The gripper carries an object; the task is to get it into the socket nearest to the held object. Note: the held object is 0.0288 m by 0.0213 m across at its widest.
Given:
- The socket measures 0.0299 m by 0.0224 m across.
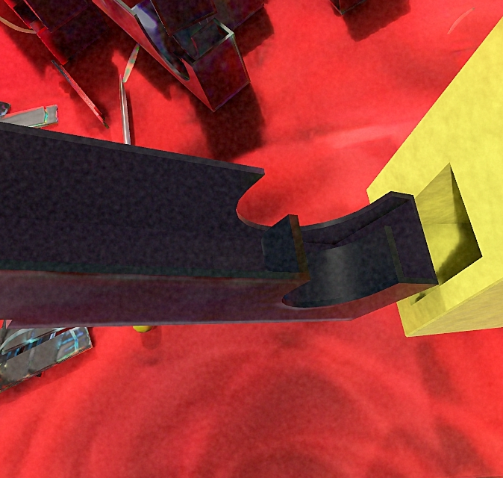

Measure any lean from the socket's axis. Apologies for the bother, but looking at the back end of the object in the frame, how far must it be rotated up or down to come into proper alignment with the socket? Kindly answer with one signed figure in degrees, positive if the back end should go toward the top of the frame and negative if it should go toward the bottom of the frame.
-5°
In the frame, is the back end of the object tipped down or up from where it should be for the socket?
up
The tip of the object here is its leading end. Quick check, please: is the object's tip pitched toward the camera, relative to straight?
No
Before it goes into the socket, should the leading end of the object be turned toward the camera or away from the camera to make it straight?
toward
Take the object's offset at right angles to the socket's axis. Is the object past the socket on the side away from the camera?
Yes
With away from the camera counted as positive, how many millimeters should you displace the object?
-7.4 mm
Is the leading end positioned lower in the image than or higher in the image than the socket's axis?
lower
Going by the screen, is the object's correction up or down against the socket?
The correction is up on the screen.
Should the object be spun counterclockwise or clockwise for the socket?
Counterclockwise
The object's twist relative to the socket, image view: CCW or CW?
CW
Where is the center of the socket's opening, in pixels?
x=428, y=238
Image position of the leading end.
x=380, y=261
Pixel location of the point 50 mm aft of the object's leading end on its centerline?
x=189, y=248
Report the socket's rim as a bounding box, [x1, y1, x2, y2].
[388, 162, 482, 306]
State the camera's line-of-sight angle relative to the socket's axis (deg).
56°
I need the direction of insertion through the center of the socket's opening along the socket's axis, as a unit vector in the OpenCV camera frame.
[0.95, -0.03, 0.31]
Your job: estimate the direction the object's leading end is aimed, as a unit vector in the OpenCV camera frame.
[0.81, 0.07, 0.58]
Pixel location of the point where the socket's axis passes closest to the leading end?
x=395, y=240
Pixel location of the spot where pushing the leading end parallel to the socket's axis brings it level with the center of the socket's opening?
x=412, y=259
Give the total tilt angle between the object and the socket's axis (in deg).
18°
